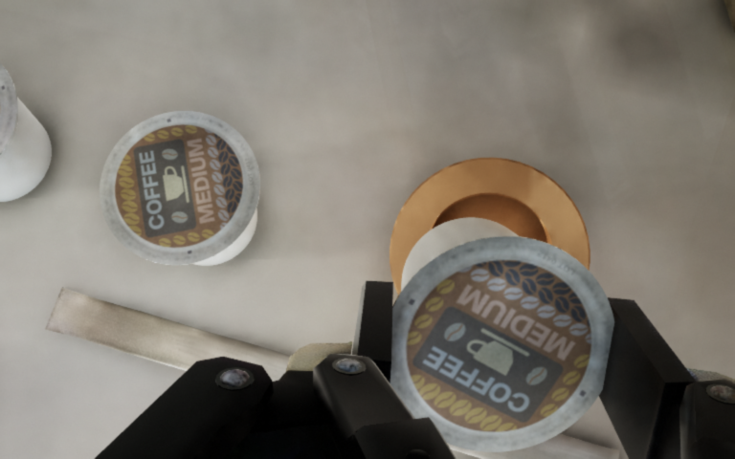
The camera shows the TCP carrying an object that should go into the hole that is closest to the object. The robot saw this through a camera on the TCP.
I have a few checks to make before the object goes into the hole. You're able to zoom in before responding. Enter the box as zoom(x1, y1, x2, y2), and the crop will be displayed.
zoom(320, 90, 620, 390)
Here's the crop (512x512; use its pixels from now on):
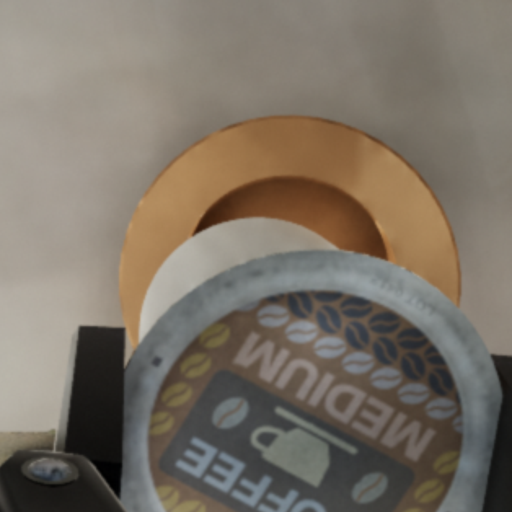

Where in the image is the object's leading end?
(252, 325)

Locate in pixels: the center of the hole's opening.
(286, 284)

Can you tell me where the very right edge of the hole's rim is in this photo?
(398, 287)

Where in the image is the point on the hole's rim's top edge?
(287, 175)

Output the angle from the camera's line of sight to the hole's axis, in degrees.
6.9°

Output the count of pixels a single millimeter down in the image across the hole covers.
5.3

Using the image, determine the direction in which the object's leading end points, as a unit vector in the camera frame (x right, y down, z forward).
[-0.02, -0.26, 0.97]

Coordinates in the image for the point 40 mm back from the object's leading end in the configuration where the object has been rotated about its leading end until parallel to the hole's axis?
(245, 372)

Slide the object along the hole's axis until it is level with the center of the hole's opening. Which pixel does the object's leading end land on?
(256, 297)

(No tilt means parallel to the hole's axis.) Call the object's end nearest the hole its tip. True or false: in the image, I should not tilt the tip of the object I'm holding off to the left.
True

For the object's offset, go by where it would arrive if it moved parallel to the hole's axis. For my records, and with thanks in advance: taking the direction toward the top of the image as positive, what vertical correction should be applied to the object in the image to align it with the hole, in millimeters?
+2.5 mm

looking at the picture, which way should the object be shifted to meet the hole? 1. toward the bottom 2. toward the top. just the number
2

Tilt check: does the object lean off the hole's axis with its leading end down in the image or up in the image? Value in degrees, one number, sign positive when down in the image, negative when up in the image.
-10.2

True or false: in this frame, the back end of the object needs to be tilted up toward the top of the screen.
True
